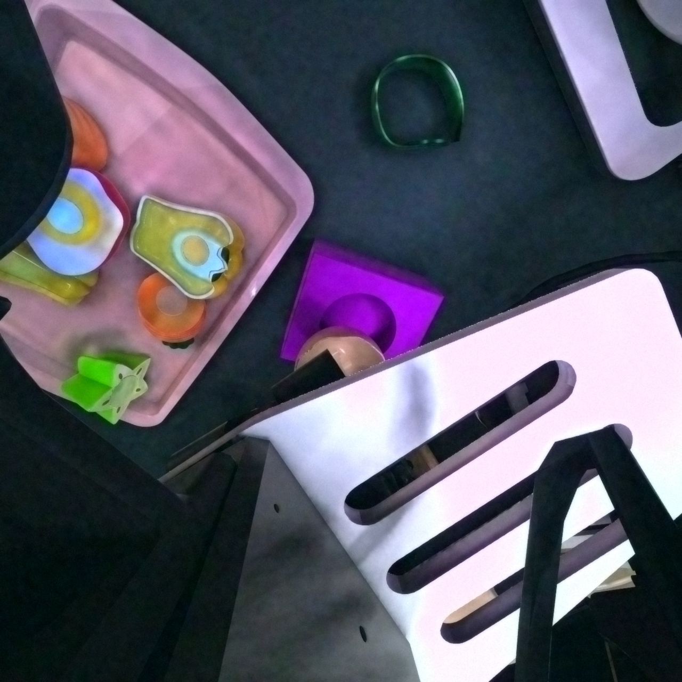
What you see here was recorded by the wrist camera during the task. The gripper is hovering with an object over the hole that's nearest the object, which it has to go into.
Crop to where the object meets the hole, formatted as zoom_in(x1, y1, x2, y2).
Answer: zoom_in(240, 190, 470, 420)
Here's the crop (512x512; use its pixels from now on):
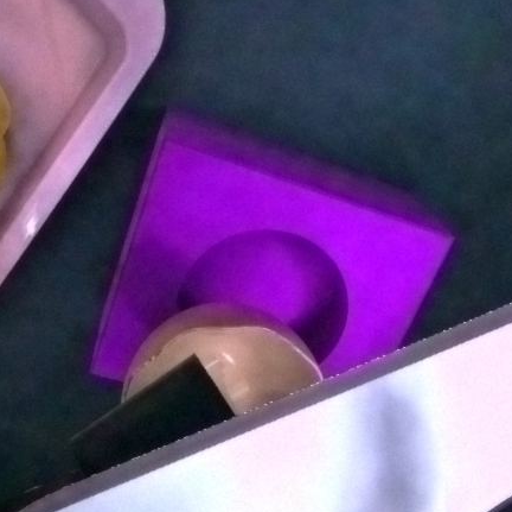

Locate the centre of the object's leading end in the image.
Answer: (216, 351)

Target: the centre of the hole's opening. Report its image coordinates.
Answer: (262, 312)

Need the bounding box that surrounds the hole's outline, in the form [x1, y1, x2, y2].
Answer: [175, 229, 347, 386]

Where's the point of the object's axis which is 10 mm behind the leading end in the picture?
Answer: (219, 372)

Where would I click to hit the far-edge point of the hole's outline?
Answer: (272, 385)

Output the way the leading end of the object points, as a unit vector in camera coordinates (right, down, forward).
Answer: [-0.08, -0.47, 0.88]

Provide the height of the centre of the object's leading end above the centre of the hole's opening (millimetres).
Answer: 10.5

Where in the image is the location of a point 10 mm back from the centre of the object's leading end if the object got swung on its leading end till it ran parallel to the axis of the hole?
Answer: (218, 371)

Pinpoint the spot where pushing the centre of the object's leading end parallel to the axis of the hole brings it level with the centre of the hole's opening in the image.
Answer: (214, 332)

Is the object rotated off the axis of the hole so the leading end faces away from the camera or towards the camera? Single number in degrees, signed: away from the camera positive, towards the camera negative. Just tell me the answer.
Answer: -1

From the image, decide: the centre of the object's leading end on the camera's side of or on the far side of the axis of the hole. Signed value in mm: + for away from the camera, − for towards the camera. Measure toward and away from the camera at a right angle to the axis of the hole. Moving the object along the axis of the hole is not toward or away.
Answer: 3.7

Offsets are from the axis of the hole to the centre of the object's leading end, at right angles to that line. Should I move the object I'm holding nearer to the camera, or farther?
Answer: I should move it nearer.
